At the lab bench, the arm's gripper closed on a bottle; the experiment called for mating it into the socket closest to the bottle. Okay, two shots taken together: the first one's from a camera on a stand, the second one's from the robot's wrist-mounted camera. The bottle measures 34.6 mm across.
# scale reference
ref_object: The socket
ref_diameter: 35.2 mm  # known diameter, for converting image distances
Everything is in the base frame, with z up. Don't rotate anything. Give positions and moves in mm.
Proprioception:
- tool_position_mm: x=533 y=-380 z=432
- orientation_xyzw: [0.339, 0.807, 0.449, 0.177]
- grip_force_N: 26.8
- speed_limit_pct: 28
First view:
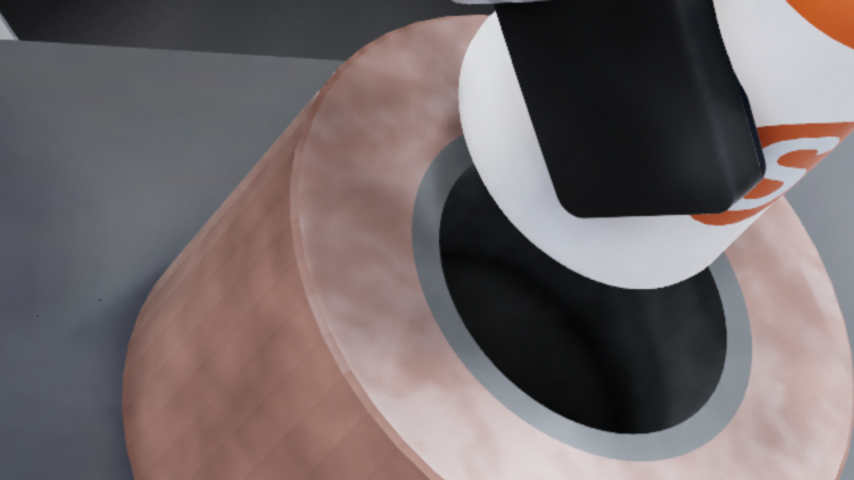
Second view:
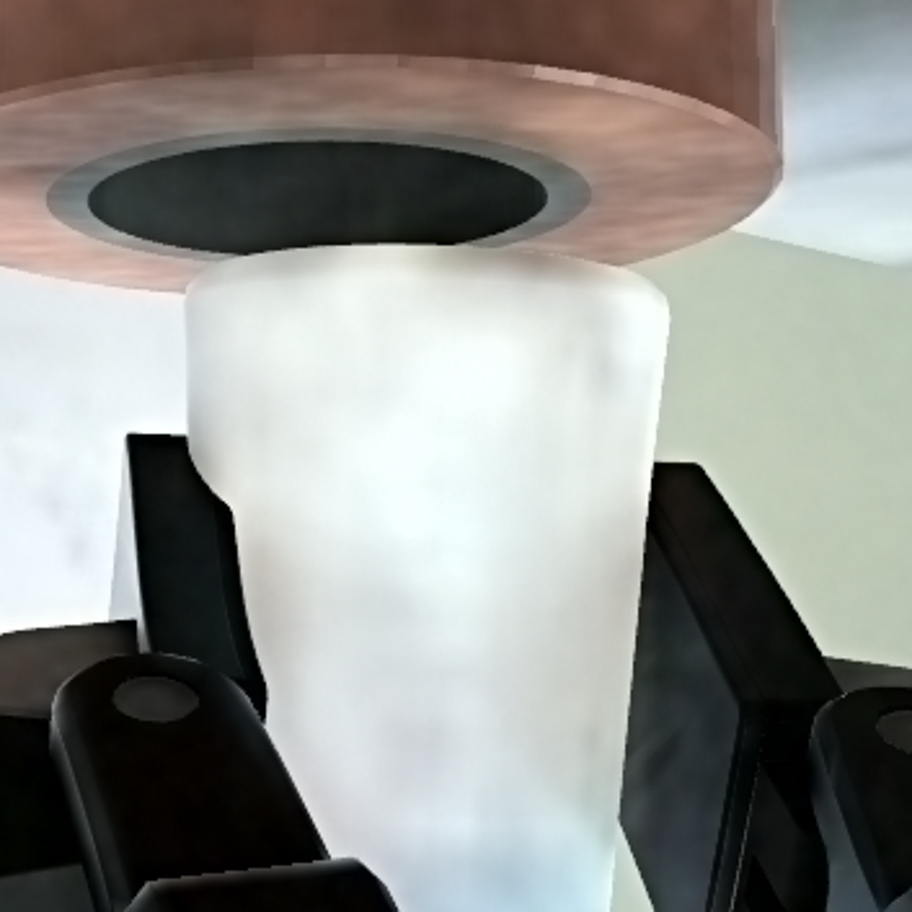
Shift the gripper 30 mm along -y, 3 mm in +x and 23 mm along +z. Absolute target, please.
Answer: x=536 y=-410 z=455
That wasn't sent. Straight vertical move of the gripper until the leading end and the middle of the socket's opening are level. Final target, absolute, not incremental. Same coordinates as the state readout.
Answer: x=533 y=-380 z=424
